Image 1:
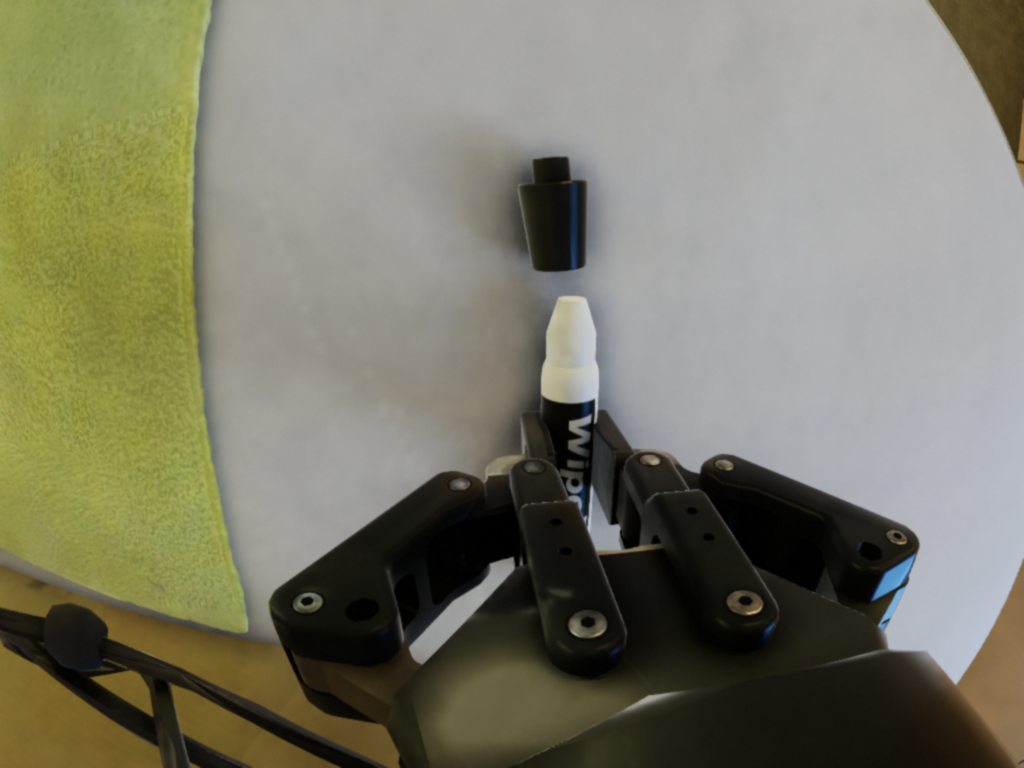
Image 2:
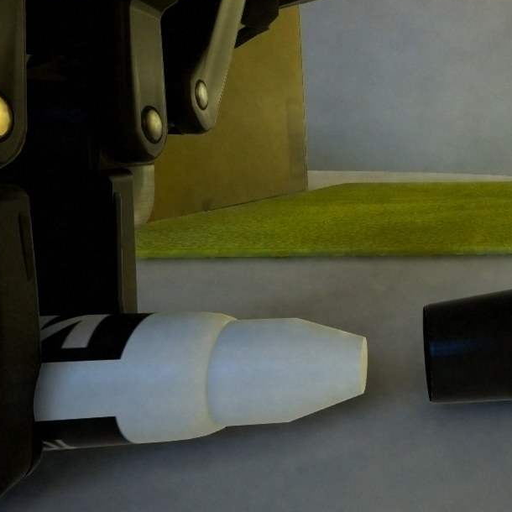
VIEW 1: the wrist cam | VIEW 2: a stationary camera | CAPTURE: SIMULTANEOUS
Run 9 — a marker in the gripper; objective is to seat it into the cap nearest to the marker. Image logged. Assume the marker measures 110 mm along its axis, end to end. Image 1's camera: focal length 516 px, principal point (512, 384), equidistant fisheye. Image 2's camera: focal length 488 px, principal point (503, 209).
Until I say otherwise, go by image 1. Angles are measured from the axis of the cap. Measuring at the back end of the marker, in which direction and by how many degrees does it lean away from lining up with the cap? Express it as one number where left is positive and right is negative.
+5°
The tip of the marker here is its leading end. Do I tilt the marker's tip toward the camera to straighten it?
Yes.
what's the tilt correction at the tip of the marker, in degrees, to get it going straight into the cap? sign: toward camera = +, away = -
+3°
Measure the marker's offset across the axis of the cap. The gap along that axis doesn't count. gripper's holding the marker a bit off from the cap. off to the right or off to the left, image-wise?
to the right
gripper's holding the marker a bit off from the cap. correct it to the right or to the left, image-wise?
to the left
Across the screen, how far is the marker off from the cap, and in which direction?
3.0 mm to the right
